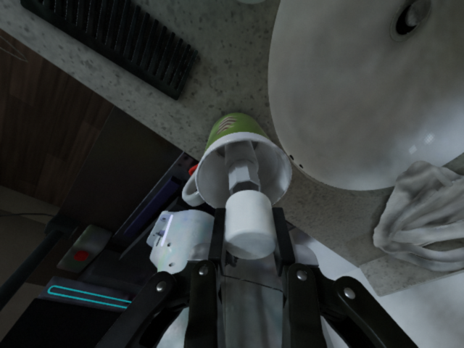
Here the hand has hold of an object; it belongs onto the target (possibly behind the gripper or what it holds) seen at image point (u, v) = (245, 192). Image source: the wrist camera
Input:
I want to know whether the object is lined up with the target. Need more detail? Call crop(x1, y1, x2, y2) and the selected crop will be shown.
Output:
crop(190, 140, 300, 250)
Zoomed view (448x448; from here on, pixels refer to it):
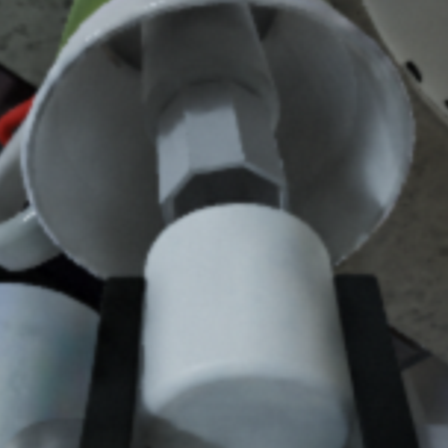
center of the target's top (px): (226, 213)
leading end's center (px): (236, 265)
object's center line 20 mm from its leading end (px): (241, 355)
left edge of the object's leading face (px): (148, 272)
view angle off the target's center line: 42.9°
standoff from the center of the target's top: 17.8 mm
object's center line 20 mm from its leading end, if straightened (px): (250, 354)
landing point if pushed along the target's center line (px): (226, 203)
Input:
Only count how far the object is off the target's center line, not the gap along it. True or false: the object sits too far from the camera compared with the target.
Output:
False
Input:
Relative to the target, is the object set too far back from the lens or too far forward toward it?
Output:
Too far forward toward the lens, 2.9 mm.
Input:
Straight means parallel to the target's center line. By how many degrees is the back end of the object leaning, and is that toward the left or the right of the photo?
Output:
4.2°, toward the left.
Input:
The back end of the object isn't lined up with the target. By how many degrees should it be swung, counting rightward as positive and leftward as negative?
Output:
+4.2°
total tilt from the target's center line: 4.2°
